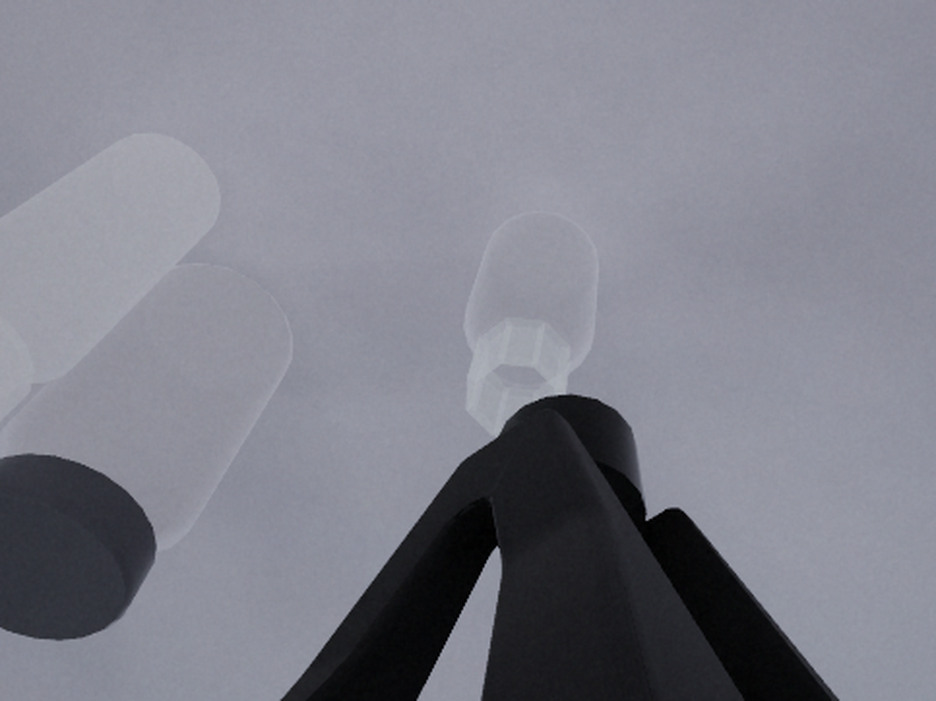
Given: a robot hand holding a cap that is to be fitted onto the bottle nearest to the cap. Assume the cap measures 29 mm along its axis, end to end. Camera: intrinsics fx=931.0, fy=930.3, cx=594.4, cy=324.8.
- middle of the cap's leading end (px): [566, 453]
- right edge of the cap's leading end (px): [636, 459]
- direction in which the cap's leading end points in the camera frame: [-0.04, -0.47, 0.88]
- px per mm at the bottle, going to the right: 7.5
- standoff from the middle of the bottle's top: 7 mm
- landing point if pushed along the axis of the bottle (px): [569, 422]

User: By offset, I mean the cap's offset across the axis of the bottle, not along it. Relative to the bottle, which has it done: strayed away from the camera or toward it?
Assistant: away

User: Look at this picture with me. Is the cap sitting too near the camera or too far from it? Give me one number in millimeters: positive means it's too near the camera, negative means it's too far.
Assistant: -3 mm

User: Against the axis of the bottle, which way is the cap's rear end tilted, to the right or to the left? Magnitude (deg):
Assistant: right, 4.1°

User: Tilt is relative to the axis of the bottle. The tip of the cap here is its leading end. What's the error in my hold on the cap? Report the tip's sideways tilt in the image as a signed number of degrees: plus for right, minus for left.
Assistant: -4.1°
